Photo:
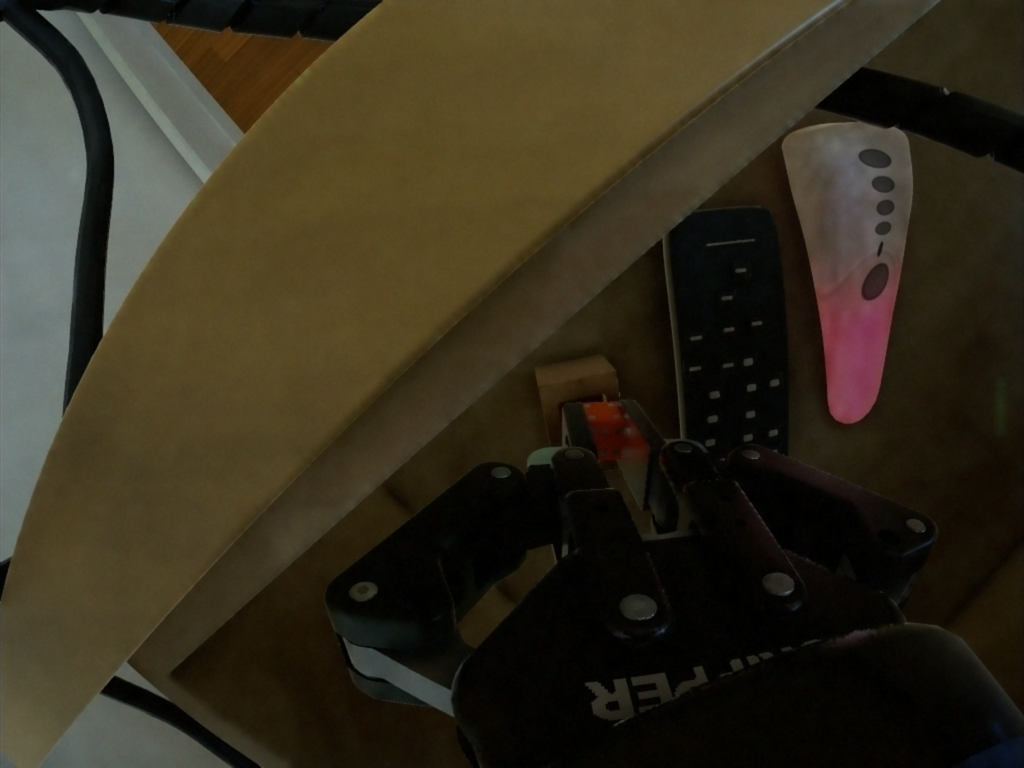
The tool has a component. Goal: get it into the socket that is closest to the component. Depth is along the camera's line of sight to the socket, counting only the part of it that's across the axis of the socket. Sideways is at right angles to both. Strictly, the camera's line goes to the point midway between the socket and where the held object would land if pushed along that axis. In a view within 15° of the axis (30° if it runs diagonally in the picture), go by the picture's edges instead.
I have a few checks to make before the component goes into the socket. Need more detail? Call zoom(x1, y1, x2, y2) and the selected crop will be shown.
zoom(530, 360, 660, 490)
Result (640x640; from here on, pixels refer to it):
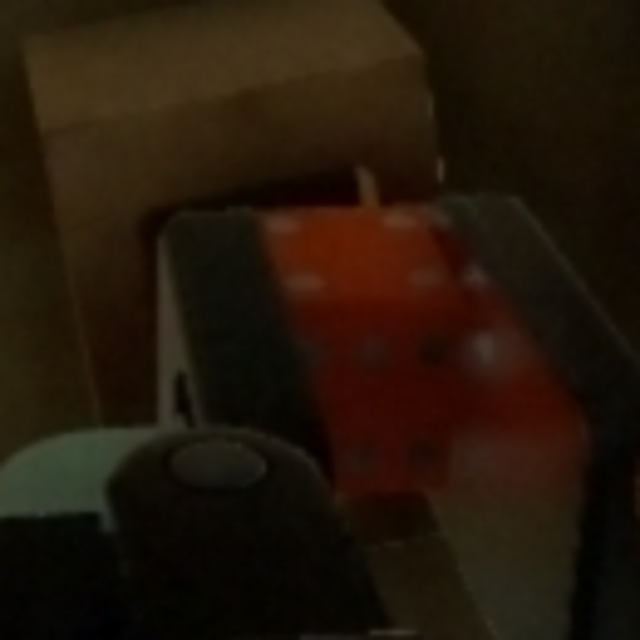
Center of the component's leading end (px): (324, 296)
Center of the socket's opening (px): (272, 299)
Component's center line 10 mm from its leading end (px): (351, 366)
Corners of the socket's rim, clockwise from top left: (132, 210), (371, 161), (406, 384), (175, 433)
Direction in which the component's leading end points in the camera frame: [-0.04, -0.41, 0.91]
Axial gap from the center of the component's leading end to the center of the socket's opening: 3.7 mm
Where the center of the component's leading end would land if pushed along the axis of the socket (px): (316, 279)
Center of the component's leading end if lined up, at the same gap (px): (280, 316)
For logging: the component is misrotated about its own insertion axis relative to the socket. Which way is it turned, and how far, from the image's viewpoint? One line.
clockwise 11 degrees
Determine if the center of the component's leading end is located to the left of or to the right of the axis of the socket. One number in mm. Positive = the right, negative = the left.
3.5
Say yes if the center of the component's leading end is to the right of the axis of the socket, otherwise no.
Yes
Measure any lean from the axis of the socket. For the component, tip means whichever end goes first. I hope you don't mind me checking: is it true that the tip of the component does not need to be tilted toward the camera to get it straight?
Yes
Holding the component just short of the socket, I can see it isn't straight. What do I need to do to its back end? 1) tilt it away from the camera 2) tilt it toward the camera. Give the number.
2
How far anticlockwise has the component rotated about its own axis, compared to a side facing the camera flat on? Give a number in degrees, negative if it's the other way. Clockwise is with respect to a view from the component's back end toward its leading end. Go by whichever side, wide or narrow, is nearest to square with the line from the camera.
-22
